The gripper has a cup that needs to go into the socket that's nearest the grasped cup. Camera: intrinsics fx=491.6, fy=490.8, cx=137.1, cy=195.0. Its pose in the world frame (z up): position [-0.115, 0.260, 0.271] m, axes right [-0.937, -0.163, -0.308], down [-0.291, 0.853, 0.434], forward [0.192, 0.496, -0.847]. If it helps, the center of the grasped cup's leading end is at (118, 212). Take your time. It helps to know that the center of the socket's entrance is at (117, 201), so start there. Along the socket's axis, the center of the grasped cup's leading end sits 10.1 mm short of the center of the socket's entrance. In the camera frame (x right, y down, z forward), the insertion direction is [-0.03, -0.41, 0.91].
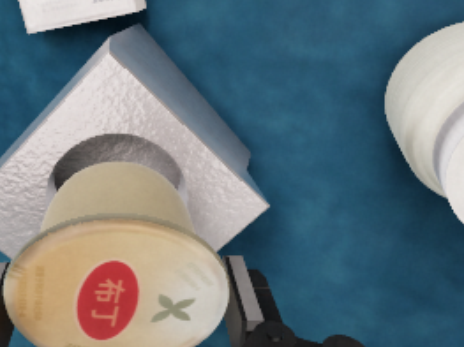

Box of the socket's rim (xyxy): [45, 133, 187, 262]
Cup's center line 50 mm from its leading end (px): (117, 304)
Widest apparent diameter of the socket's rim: 143 px
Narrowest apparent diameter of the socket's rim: 129 px
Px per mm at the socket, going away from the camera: 2.0
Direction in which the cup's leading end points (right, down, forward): [-0.03, -0.61, 0.79]
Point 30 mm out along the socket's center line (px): (116, 234)
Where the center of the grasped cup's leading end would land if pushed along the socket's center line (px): (118, 202)

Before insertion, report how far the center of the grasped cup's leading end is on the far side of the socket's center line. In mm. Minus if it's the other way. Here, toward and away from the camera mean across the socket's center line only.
+0.2

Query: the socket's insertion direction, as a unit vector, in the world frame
[0.33, 0.11, -0.94]

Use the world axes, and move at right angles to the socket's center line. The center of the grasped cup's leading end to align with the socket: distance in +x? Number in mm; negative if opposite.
+0.5

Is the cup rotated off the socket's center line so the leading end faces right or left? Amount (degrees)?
0°

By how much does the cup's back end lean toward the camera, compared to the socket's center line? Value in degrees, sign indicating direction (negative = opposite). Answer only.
-14

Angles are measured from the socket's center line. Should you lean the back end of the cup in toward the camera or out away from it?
toward
